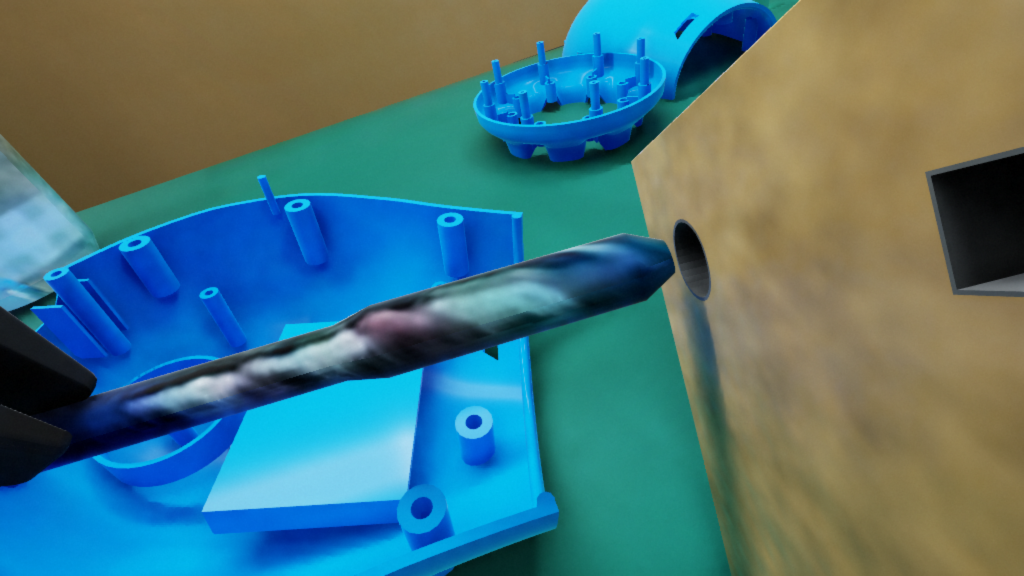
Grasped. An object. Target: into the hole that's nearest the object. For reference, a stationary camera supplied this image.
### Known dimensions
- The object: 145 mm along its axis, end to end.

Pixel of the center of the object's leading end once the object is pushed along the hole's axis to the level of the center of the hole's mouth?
(687, 251)
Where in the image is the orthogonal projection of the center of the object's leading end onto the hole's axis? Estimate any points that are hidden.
(672, 264)
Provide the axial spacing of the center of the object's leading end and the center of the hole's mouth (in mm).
3.2 mm
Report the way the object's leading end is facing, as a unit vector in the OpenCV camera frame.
[0.96, -0.28, -0.05]
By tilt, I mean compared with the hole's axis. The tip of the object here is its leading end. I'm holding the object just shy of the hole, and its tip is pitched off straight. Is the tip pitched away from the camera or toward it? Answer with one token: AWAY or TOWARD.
TOWARD
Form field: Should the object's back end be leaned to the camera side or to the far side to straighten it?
The back end should be leaned 3° to the camera side.
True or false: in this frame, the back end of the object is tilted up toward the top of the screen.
False
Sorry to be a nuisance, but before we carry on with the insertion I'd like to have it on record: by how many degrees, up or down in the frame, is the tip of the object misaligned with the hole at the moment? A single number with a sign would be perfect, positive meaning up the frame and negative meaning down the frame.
+2°
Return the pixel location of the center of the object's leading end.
(668, 256)
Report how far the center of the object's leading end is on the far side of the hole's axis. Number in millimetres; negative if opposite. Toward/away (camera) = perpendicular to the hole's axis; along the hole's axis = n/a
0.7
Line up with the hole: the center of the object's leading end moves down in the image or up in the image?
down
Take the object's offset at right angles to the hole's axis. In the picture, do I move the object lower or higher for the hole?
Move it lower in the picture.
